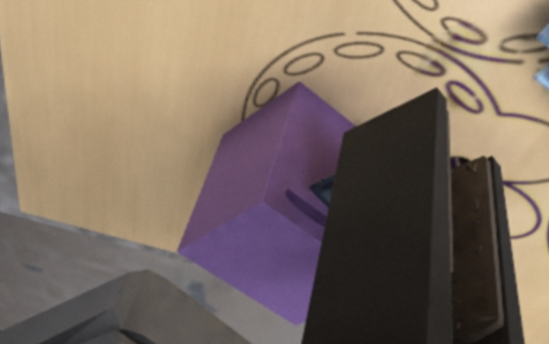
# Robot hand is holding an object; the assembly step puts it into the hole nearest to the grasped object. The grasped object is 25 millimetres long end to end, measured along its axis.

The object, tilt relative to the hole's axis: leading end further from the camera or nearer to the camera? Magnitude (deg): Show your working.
If it were straight, the object would be seen about 49° from end-on
It's seen about 62° from end-on
Its back end leans 62 - 49 = 13° further from the camera, so its leading end points nearer to the camera
Answer: 13° nearer
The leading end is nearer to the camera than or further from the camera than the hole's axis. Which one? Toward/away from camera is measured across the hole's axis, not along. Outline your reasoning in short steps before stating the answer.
Leading end at [329, 206], hole at [312, 213]
Gap along the axis ≈ 1.2 mm
Pushed straight in, it lands at [325, 208]
Its miss has a component of 14.1 px further from the camera
Scale that way ≈ 2.73 px/mm
Offset = 14.1 / 2.73 = 5.2 mm
Answer: Further
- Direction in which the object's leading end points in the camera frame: [-0.80, 0.48, 0.35]
